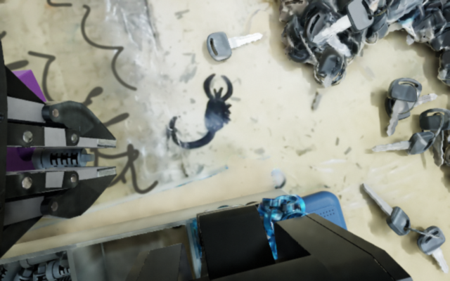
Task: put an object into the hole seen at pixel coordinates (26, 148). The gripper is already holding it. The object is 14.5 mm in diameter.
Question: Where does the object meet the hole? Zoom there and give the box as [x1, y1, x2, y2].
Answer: [0, 70, 160, 230]
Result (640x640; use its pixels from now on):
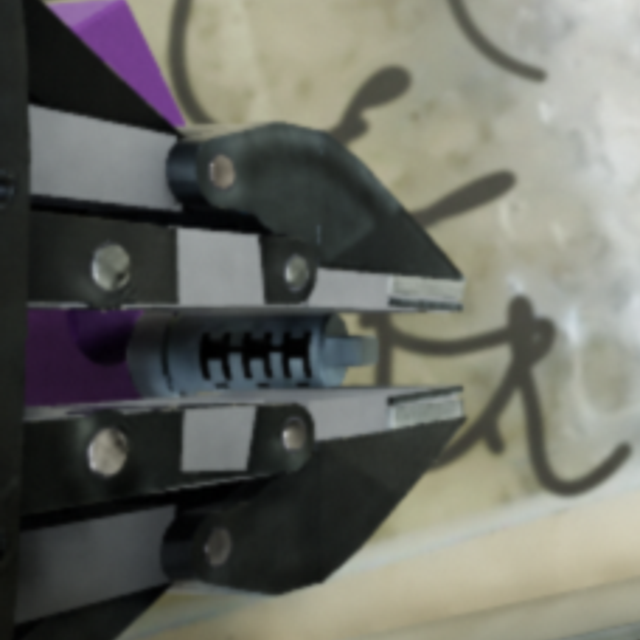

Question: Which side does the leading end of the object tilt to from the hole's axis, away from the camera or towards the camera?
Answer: Towards

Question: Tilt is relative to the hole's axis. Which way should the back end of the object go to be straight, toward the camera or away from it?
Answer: Toward the camera, by 5°.

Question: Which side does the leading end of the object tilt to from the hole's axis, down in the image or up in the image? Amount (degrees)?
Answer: 7 degrees up

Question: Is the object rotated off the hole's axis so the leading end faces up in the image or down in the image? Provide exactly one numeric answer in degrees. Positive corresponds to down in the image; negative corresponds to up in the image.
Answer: -7

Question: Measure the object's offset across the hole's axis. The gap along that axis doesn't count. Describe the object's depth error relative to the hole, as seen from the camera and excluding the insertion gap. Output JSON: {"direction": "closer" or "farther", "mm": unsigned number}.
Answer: {"direction": "closer", "mm": 15.4}

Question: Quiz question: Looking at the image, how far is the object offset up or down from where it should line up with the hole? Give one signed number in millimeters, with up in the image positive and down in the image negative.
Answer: -7.1 mm

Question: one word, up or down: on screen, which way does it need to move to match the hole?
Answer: up
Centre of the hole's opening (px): [105, 314]
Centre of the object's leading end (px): [153, 353]
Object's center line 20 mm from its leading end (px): [294, 351]
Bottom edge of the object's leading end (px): [154, 400]
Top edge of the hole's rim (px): [97, 262]
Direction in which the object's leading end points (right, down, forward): [-0.99, 0.00, -0.17]
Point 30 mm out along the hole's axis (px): [290, 293]
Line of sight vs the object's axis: 63 degrees
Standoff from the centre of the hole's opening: 16.4 mm
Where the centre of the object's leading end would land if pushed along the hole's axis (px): [41, 366]
